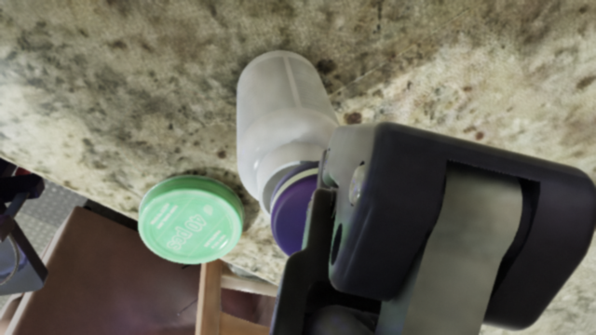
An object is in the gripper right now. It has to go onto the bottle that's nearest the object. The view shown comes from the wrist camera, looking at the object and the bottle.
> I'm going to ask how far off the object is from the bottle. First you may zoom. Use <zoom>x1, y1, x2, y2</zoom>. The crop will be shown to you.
<zoom>210, 90, 420, 300</zoom>
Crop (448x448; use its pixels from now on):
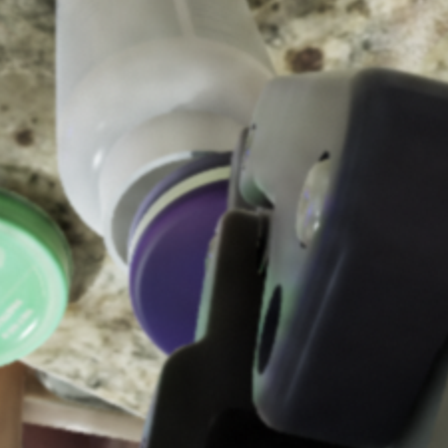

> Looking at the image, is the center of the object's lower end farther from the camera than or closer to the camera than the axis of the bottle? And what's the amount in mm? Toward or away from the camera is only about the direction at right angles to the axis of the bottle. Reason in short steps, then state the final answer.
Leading end at [236, 245], bottle at [193, 225]
Gap along the axis ≈ 5.2 mm
Pushed straight on, it lands at [231, 228]
Its miss has a component of 11.4 px farther from the camera
Scale that way ≈ 4.08 px/mm
Offset = 11.4 / 4.08 = 2.8 mm
So: farther, 2.8 mm

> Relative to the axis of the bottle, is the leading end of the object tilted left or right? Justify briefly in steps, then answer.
Leading end at [236, 245]
10 mm back along its center line: [242, 276]
If it were straight, that would be at [245, 281]
The difference has a component of 1.8 px left
At about 5.67 px/mm, that's 1.8 / 5.67 = 0.3 mm
Its tail end leans asin(0.3 / 10) = 2° that way, so its leading end points right
So: right

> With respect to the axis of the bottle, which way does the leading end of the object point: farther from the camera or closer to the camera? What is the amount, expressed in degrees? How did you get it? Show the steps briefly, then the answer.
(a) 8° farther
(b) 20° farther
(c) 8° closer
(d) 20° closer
If it were straight, the object would be seen about 41° from end-on
It's seen about 33° from end-on
Its tail end leans 41 - 33 = 8° closer to the camera, so its leading end points farther from the camera
So: a
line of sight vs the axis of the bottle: 39°
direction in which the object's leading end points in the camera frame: [-0.06, -0.45, 0.89]
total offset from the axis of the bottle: 7.5 mm
